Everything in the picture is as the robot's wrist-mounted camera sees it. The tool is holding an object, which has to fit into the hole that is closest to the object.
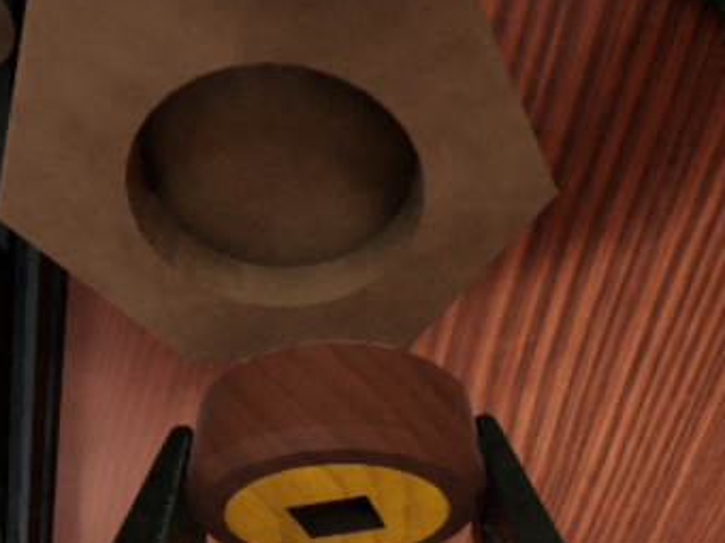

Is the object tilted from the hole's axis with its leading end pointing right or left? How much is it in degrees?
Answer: Right, 0.6°
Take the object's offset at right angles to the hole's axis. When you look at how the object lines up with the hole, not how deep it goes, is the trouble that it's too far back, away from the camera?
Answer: Yes
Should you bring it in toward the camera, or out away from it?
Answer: In toward the camera
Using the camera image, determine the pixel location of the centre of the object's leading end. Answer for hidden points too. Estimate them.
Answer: (335, 416)
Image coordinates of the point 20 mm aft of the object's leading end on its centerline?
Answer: (337, 517)
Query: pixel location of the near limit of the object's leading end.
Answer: (340, 333)
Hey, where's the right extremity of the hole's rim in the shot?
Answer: (423, 209)
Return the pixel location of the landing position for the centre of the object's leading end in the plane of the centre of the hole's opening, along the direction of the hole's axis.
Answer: (332, 322)
